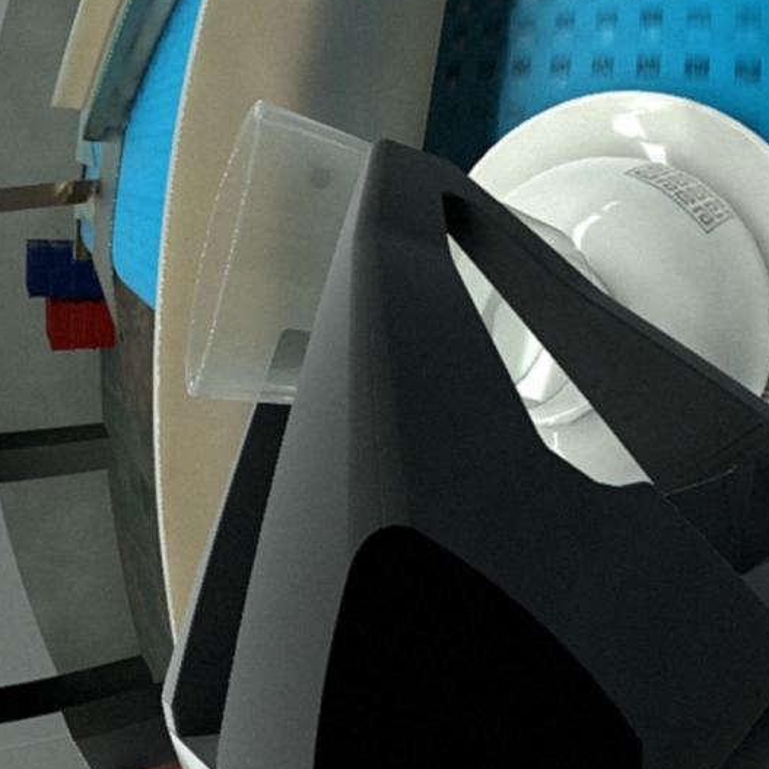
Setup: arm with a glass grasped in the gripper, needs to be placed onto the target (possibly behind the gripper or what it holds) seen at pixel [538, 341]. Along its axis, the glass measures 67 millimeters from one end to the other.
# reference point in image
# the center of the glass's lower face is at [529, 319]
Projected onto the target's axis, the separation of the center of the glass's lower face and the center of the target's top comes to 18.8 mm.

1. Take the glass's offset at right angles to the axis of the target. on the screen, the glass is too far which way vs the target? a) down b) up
b
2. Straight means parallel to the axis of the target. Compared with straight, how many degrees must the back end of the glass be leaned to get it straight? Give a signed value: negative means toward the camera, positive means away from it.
-15.2°
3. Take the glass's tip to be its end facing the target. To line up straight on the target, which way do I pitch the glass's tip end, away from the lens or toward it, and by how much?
Away from the lens, 15.2°
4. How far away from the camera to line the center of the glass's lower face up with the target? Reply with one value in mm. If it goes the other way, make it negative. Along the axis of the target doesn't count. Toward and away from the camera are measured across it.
9.6
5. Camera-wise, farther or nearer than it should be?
Nearer
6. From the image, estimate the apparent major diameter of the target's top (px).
175 px
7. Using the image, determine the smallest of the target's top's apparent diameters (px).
151 px
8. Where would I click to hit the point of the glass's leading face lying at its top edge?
[531, 234]
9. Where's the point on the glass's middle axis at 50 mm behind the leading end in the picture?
[308, 266]
